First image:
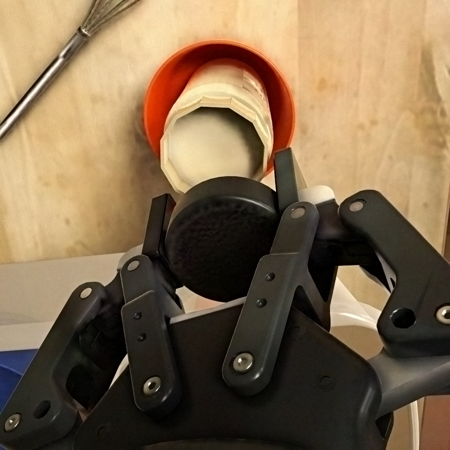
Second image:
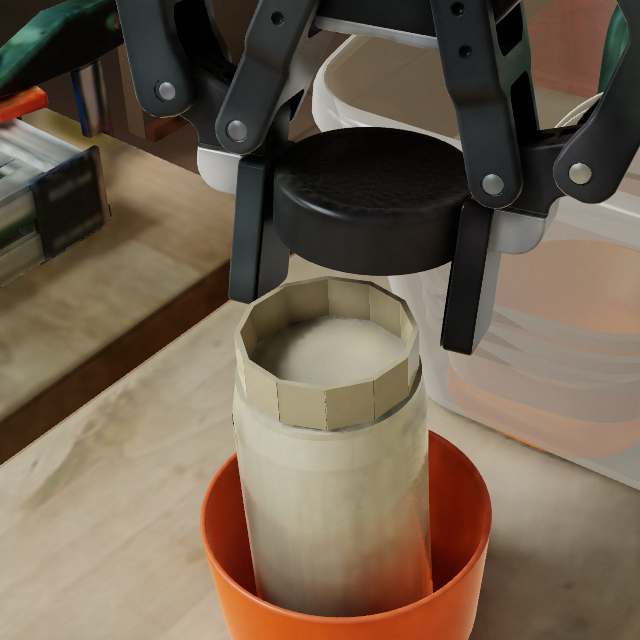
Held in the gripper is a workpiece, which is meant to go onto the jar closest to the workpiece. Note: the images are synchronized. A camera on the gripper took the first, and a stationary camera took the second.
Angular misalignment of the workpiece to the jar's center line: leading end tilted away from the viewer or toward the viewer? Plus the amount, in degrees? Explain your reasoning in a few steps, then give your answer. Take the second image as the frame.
Leading end at x=373, y=226
10 mm back along its center line: x=376, y=188
If it were straight, that would be at x=372, y=190
The difference has a component of 2.1 px away from the viewer
At about 2.27 px/mm, that's 2.1 / 2.27 = 0.9 mm
Its back end leans asin(0.9 / 10) = 5° that way, so its leading end points toward the viewer
Answer: 5° toward

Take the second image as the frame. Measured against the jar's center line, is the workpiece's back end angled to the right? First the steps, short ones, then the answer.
Leading end at x=373, y=226
10 mm back along its center line: x=376, y=188
If it were straight, that would be at x=372, y=190
The difference has a component of 3.8 px to the right
At about 4.23 px/mm, that's 3.8 / 4.23 = 0.9 mm
Its back end leans asin(0.9 / 10) = 5° that way, so its leading end points to the left
Answer: yes

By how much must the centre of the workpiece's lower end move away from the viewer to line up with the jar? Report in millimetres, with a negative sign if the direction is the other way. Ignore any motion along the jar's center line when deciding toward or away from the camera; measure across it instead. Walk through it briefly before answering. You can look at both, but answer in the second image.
The second image: leading end at x=373, y=226, jar at x=326, y=329
The first image: leading end at x=232, y=230, jar at x=213, y=157
Let g be the gap along the axis, d the offset away from the second image's camera, and s the offset to the right in the second image
s ≈ 12.3 mm
In the second image it looks 24.2 mm out along the axis: 0.79 g + 0.61 d - 0.01 s = 24.2
In the first image it looks 13.5 mm across the axis (right is positive): 0.85 d - 0.53 s = 13.5
Solving: g = 12.6 mm, d = 23.6 mm
Answer: -23.6
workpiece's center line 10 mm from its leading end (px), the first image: x=231, y=246
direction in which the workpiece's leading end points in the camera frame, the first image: [0.06, -0.56, 0.83]
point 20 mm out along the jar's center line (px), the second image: x=322, y=259
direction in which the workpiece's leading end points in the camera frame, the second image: [-0.04, 0.85, 0.53]
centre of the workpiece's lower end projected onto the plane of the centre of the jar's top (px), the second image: x=375, y=268
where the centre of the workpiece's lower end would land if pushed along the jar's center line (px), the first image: x=233, y=217
